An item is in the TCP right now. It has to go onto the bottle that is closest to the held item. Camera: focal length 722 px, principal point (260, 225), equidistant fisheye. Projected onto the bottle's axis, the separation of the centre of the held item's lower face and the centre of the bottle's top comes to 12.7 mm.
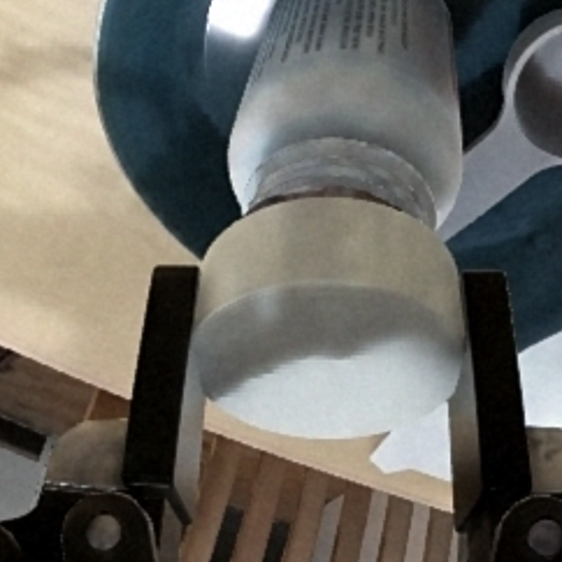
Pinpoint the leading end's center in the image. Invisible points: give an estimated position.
(328, 291)
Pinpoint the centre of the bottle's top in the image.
(334, 259)
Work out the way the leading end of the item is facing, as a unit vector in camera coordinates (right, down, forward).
[0.07, -0.70, 0.71]
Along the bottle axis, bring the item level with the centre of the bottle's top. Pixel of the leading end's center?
(336, 238)
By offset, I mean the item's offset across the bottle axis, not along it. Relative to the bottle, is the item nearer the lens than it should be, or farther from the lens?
Nearer
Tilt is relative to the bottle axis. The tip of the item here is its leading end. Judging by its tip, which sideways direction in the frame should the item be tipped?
Right
